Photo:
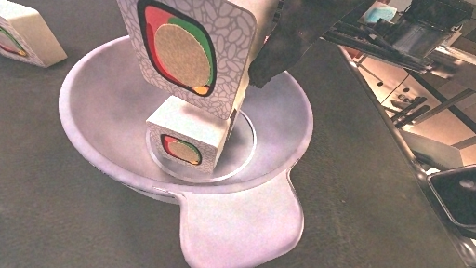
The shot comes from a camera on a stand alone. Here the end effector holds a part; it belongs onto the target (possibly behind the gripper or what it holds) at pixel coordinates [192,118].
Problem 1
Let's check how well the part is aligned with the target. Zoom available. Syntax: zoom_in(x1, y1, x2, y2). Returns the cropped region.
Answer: zoom_in(80, 0, 300, 220)
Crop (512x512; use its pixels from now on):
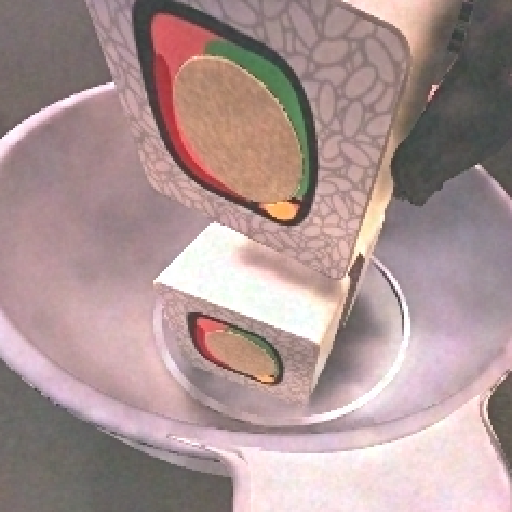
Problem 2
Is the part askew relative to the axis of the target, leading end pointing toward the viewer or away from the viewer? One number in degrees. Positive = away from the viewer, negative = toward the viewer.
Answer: 6
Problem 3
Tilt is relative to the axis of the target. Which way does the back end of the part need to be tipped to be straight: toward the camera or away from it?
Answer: The back end needs to be tipped away from the camera.
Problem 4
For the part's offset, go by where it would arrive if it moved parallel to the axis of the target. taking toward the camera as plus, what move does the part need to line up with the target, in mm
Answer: +13.9 mm
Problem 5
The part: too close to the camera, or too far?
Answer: Too far
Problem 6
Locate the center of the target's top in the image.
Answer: (261, 276)
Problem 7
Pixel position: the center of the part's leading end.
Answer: (295, 230)
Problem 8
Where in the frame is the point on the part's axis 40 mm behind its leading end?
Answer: (312, 42)
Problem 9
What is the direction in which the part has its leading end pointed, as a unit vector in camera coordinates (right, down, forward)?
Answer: [-0.24, 0.50, 0.83]
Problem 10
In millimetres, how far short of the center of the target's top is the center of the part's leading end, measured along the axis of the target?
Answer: 2.1 mm
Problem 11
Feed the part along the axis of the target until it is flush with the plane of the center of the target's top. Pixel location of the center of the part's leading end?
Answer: (295, 236)
